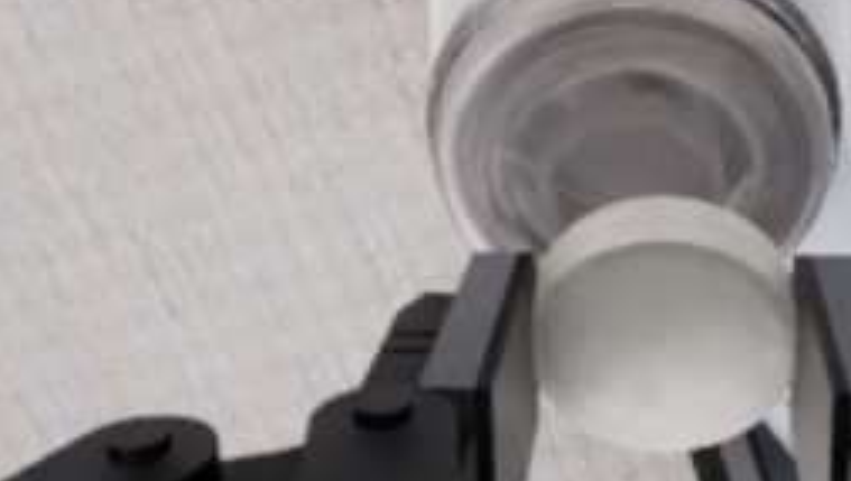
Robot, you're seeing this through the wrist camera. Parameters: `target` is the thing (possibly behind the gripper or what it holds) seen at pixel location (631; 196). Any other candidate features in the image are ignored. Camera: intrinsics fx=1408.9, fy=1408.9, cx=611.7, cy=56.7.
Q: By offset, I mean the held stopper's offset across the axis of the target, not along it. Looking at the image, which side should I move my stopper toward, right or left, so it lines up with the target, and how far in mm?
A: Left, 4.0 mm
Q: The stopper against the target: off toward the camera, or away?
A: away
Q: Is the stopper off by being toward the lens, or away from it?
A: Away from the lens, 2.3 mm.
